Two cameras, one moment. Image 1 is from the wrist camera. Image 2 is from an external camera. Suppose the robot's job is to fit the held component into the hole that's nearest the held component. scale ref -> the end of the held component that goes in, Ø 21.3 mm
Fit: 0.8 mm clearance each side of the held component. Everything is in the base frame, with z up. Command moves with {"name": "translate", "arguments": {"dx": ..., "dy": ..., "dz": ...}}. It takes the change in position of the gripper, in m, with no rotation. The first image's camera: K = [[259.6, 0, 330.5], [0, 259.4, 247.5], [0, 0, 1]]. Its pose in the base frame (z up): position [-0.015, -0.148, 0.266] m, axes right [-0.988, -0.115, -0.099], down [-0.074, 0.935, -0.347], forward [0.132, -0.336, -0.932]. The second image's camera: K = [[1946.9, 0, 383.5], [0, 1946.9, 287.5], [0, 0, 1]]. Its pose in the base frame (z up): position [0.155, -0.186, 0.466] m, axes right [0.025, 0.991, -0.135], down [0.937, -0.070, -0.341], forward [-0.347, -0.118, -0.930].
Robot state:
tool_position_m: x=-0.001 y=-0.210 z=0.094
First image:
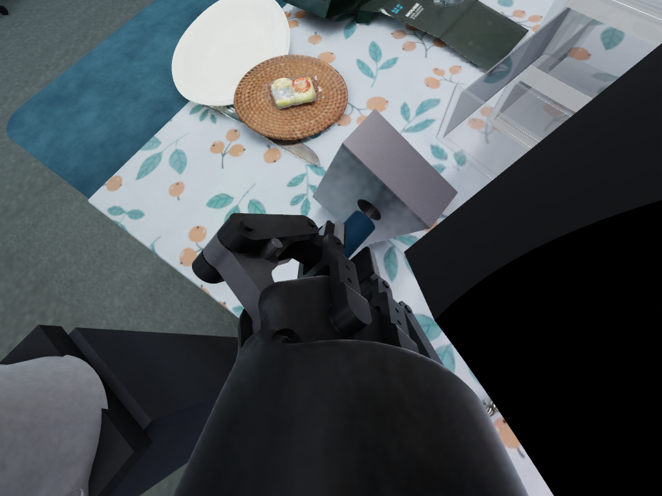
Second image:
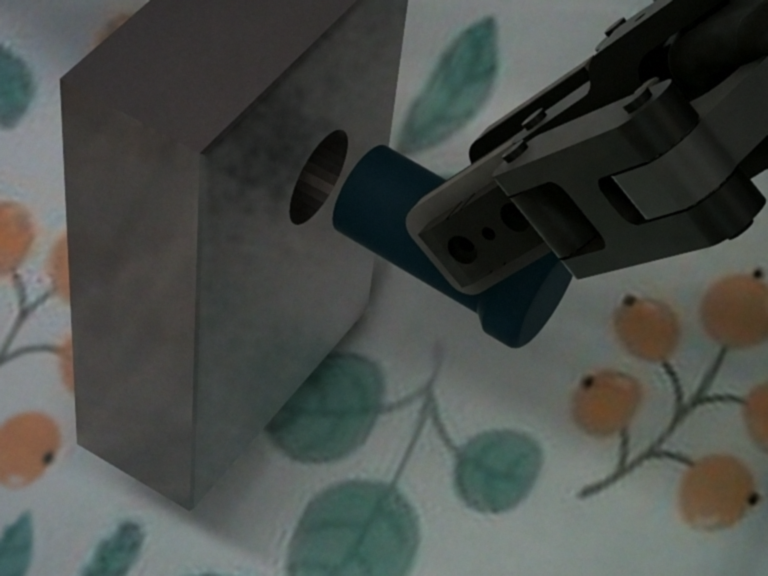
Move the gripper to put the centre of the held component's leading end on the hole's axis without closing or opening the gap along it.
{"name": "translate", "arguments": {"dx": 0.002, "dy": -0.001, "dz": 0.001}}

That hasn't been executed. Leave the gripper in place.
{"name": "translate", "arguments": {"dx": 0.000, "dy": 0.000, "dz": 0.000}}
